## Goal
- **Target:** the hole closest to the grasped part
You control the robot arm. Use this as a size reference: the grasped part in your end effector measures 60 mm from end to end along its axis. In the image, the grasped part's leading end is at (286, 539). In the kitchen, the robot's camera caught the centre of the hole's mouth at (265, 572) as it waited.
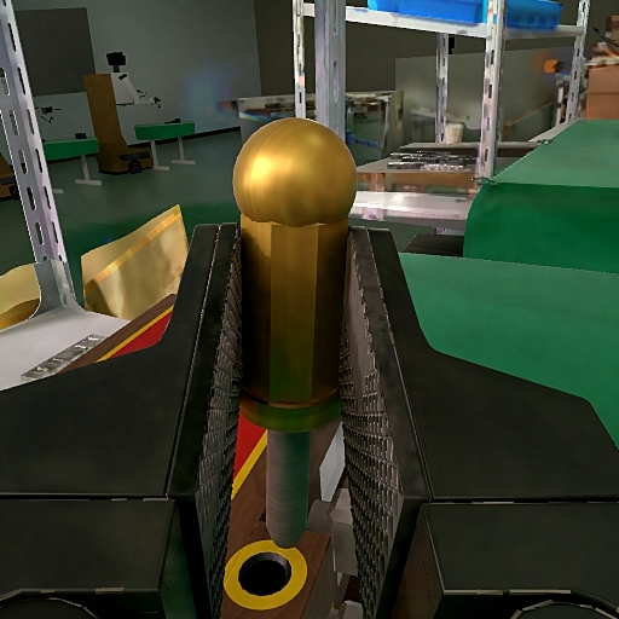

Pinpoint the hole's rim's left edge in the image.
(241, 576)
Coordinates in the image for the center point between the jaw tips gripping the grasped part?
(293, 286)
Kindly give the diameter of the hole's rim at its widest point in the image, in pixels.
48 px
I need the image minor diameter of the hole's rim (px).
38 px
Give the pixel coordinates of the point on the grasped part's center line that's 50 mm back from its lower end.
(294, 209)
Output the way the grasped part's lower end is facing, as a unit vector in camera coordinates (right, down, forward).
[-0.04, 0.92, 0.39]
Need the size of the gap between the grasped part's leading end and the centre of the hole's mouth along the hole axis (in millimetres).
7 mm
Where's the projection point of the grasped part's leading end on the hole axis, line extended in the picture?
(261, 540)
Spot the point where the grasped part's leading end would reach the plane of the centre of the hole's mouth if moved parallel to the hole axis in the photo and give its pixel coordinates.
(289, 571)
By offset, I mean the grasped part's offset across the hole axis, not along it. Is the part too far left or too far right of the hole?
right
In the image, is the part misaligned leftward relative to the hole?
No
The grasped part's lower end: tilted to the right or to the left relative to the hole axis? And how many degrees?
Left, 5.2 degrees
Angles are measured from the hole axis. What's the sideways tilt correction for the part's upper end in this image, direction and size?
Left, 5.2°
